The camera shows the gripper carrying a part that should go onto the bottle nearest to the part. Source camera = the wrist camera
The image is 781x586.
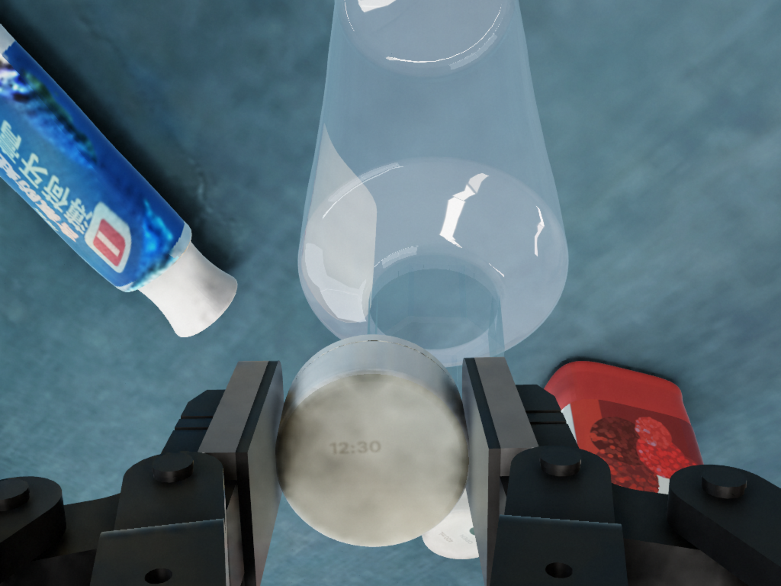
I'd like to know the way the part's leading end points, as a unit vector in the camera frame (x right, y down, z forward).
[0.00, -0.30, 0.95]

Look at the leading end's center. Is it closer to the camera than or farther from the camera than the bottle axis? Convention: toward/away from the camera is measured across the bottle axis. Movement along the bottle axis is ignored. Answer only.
farther

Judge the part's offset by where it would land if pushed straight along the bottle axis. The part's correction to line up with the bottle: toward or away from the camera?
Toward

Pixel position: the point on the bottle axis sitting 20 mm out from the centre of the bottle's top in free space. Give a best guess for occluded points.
[435, 453]

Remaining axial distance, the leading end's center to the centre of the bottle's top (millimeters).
9 mm

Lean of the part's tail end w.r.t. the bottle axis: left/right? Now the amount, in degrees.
right, 1°

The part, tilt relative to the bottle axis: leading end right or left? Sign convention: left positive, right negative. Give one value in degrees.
1

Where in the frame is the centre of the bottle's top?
[434, 367]

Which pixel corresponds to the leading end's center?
[373, 417]

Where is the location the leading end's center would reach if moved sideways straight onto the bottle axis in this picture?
[435, 405]

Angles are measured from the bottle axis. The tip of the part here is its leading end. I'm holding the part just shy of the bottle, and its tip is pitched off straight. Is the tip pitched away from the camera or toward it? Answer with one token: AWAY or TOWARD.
AWAY

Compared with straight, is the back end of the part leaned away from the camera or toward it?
Toward the camera

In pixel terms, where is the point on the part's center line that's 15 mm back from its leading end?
[372, 457]

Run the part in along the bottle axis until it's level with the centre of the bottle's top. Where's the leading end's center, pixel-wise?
[375, 379]
